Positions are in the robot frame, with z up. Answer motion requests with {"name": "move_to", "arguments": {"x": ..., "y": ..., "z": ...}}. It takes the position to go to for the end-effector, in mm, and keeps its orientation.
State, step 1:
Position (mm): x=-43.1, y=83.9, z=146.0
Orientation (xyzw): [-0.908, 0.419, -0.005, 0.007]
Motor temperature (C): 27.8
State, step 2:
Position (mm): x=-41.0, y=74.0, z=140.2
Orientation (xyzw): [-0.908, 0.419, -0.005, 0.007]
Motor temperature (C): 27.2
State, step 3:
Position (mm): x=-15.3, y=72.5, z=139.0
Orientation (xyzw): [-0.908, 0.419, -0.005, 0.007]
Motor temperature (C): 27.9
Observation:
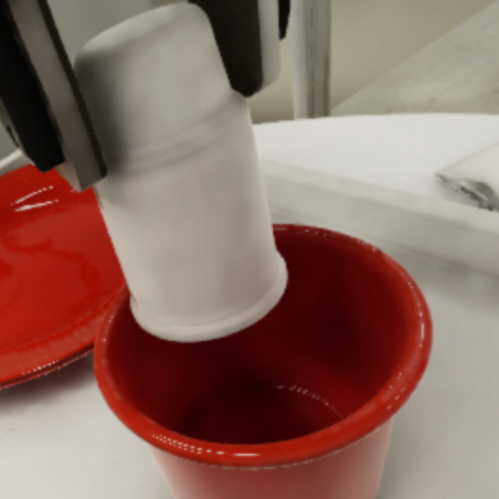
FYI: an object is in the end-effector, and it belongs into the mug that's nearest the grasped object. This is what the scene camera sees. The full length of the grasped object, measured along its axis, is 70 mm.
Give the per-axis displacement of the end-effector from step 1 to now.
x=27.8, y=-11.4, z=-7.0
